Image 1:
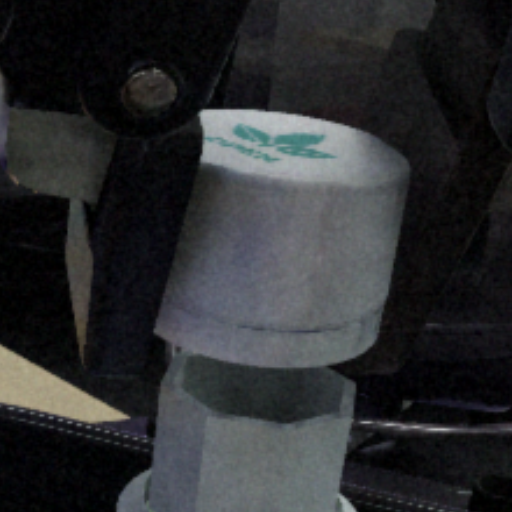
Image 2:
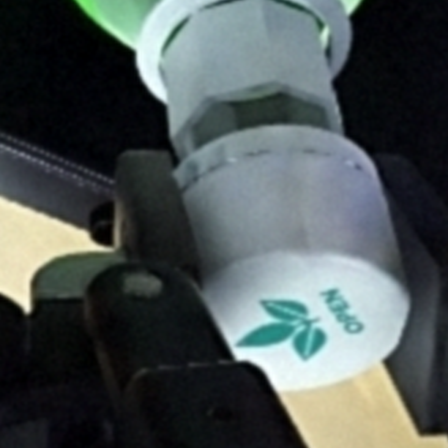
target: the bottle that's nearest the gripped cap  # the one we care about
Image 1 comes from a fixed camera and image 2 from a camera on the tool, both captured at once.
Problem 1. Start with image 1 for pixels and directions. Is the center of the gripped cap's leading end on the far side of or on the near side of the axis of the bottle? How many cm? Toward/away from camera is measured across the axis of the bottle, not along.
0.24 cm to the far side
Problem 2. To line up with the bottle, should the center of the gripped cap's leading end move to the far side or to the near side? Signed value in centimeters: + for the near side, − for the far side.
0.24
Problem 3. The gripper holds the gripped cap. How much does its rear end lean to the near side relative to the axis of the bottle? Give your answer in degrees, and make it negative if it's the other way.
2
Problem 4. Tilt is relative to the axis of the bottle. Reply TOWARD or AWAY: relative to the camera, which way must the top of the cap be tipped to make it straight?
AWAY
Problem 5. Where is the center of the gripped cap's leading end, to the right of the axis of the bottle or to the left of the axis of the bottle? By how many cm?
0.17 cm left
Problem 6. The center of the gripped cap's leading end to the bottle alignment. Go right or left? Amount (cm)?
0.17 cm right
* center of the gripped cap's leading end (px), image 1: (256, 314)
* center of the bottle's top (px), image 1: (260, 383)
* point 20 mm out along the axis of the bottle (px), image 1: (284, 221)
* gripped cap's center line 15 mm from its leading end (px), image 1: (273, 192)
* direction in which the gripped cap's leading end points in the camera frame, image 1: [-0.11, 0.87, 0.49]
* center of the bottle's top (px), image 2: (258, 143)
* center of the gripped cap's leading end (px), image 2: (268, 199)
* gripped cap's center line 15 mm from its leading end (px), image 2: (285, 289)
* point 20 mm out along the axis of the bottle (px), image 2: (278, 261)
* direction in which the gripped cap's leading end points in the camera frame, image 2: [-0.01, -0.67, 0.75]
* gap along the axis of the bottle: 0.77 cm
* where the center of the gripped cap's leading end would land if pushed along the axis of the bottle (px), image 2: (261, 156)
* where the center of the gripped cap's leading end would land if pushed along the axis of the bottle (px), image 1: (248, 373)
